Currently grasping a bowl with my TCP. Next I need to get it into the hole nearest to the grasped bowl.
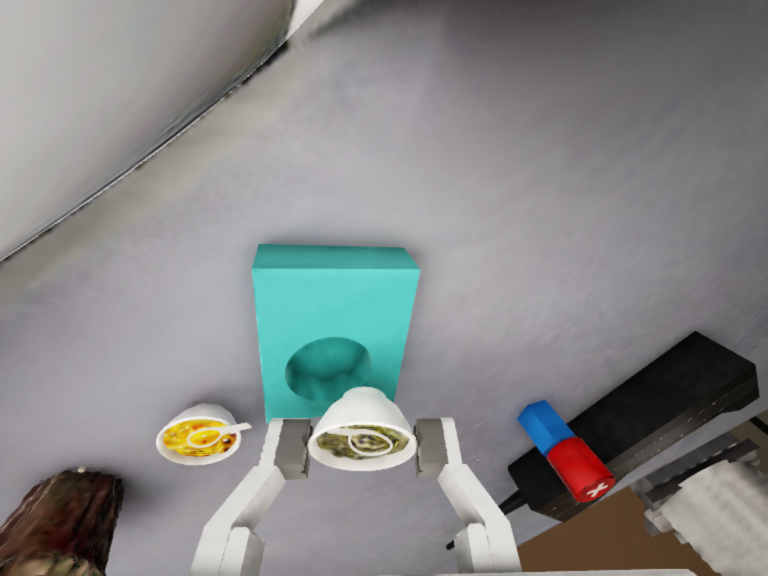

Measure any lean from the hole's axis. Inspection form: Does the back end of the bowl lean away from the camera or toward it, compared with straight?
The back end leans 8° away from the camera.

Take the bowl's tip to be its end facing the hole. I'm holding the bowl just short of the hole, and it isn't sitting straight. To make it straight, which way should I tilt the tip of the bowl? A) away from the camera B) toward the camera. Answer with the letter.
A

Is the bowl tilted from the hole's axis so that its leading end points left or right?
right

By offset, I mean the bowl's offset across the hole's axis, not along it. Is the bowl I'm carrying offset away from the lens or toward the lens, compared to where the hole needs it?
It's offset away from the lens.

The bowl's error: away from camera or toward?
Away from the camera.

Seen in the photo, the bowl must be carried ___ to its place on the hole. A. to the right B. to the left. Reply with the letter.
B

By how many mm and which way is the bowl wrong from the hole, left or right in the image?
13.2 mm right

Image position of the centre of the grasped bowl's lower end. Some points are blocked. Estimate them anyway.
(364, 399)

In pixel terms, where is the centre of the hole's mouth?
(330, 371)

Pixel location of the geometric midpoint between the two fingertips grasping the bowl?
(363, 420)

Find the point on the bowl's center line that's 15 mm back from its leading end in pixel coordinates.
(363, 432)

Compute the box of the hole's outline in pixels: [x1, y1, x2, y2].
[284, 336, 372, 401]

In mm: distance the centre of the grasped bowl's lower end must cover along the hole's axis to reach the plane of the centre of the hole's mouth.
19.5 mm

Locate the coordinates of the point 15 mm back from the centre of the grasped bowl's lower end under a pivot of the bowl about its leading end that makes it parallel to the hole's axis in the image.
(371, 428)

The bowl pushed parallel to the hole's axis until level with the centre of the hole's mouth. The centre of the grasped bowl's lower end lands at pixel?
(357, 367)

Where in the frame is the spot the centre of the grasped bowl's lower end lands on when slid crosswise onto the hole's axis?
(334, 403)
